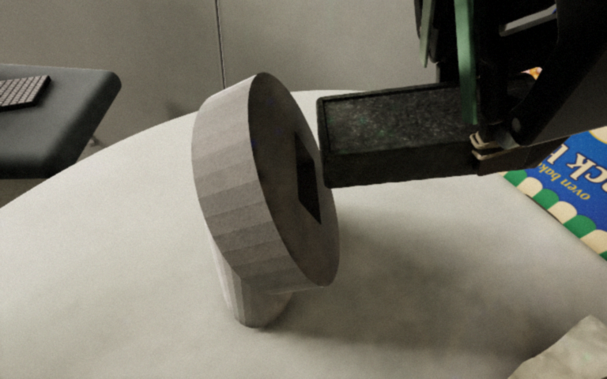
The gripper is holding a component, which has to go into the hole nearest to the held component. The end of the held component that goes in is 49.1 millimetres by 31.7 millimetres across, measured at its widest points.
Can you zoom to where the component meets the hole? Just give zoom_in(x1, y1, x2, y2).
zoom_in(280, 10, 590, 320)
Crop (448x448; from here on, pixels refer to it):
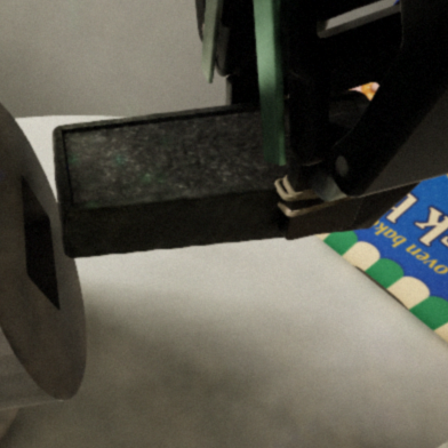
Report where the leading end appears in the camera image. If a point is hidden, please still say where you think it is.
(56, 192)
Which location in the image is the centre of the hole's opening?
(40, 241)
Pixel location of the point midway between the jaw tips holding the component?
(277, 188)
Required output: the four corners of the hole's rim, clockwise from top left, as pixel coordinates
(20, 172), (49, 218), (60, 312), (26, 275)
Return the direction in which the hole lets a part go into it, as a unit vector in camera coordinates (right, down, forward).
[-0.92, 0.27, 0.30]
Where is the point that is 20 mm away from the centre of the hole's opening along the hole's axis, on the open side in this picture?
(86, 227)
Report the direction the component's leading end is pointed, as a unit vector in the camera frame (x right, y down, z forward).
[-0.99, 0.10, 0.06]
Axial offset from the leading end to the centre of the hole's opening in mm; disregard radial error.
11 mm
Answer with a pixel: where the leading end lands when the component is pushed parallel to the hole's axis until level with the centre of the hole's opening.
(32, 201)
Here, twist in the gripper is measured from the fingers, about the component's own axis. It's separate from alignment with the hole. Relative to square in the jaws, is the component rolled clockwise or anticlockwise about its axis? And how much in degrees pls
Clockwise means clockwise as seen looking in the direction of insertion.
8° anticlockwise
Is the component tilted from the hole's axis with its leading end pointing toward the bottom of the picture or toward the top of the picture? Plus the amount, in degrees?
12° up
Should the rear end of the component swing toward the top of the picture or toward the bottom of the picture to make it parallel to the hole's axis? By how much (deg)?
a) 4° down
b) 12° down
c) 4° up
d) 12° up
d
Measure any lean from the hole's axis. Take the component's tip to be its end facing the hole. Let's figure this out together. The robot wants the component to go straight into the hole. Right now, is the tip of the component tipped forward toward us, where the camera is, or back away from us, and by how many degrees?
Forward toward us, 13 degrees.
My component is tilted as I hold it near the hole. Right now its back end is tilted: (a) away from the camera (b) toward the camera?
a
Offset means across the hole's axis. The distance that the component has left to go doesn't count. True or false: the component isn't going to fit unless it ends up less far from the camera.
True
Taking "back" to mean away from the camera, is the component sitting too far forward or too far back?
too far back
